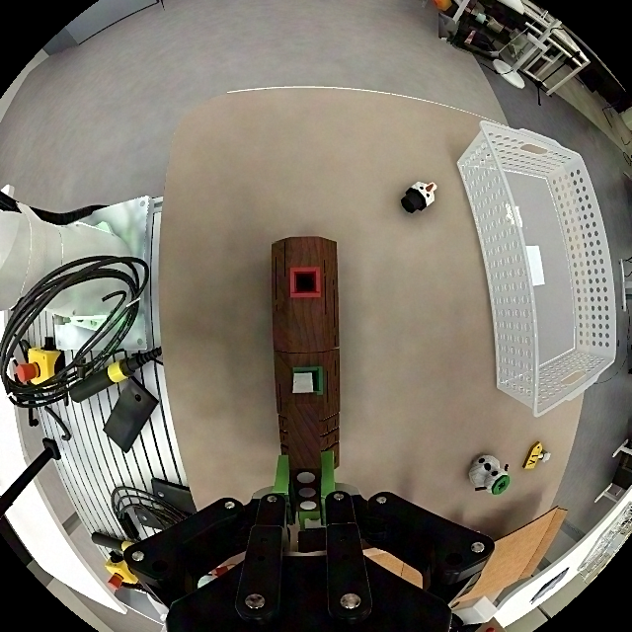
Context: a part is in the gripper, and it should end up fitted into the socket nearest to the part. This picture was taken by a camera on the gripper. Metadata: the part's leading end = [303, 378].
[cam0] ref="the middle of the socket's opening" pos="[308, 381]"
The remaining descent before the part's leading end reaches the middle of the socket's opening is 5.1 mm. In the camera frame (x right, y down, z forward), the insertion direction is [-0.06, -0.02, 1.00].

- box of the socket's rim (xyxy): [297, 371, 318, 391]
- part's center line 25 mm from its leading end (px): [303, 397]
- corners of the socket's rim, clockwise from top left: [297, 372], [317, 371], [318, 390], [298, 391]
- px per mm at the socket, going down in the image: 1.3
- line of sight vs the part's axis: 28°
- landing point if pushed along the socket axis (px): [303, 376]
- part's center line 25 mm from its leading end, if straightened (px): [304, 388]

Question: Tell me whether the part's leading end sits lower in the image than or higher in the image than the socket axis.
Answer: higher

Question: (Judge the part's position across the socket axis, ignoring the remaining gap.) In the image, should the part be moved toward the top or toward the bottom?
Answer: Bottom

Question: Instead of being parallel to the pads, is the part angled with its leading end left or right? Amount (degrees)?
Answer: 1° left

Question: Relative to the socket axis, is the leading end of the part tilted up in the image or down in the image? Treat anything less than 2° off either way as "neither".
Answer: up

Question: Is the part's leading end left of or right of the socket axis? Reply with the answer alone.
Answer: left

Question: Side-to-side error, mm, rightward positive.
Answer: -3 mm

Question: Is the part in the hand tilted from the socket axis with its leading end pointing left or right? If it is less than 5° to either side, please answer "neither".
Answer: neither

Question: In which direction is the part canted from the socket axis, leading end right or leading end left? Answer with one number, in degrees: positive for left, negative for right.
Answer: -1
